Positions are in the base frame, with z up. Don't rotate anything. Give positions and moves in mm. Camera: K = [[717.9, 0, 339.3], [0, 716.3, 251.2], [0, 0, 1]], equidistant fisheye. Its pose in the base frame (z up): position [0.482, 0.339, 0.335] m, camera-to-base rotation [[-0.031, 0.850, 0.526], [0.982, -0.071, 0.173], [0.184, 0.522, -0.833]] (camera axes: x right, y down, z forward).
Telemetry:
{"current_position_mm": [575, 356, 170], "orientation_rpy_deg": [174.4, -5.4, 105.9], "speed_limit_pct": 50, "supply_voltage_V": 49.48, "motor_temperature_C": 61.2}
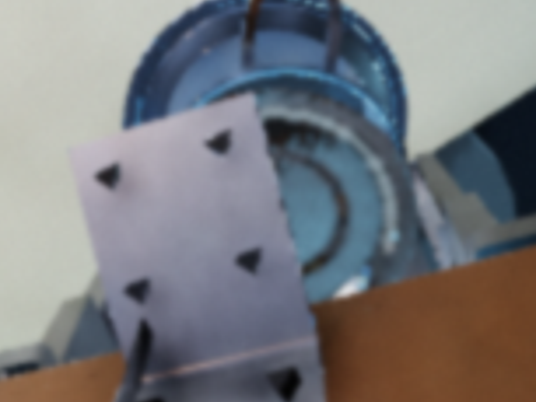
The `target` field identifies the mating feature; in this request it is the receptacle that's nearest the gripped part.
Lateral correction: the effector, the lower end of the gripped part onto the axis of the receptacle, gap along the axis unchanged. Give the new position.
[571, 359, 170]
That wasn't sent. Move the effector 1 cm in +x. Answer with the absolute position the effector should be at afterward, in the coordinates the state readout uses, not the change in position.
[585, 356, 170]
